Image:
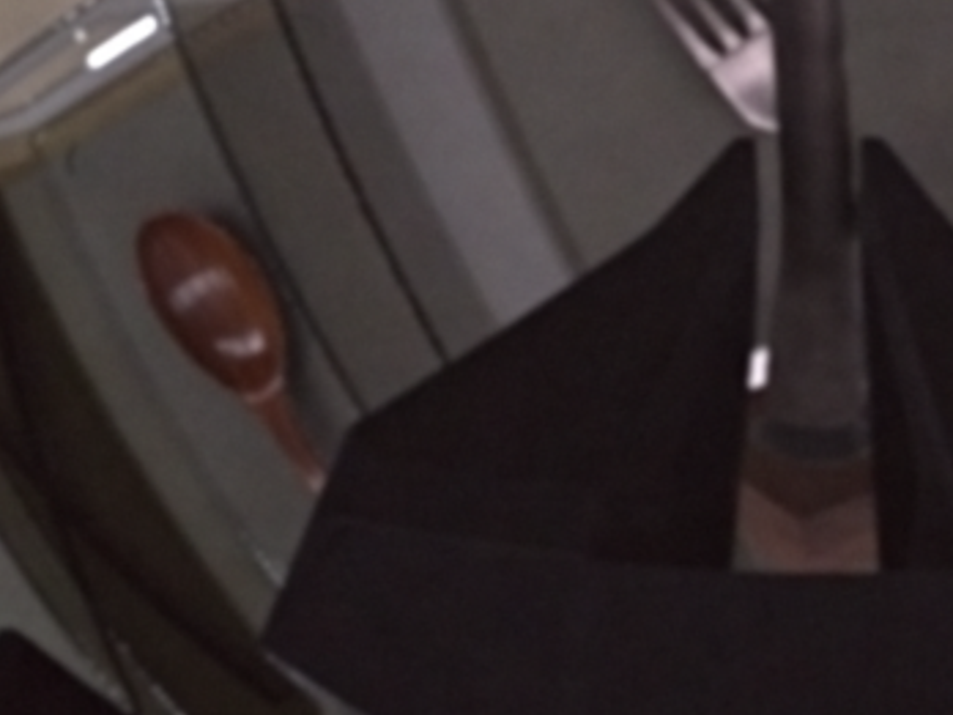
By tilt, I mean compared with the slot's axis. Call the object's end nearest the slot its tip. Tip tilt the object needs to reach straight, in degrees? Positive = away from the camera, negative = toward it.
+5°

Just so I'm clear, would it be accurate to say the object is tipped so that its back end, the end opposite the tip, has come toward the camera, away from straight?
No

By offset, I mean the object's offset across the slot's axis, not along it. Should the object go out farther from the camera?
Yes

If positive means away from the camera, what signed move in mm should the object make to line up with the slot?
+3 mm
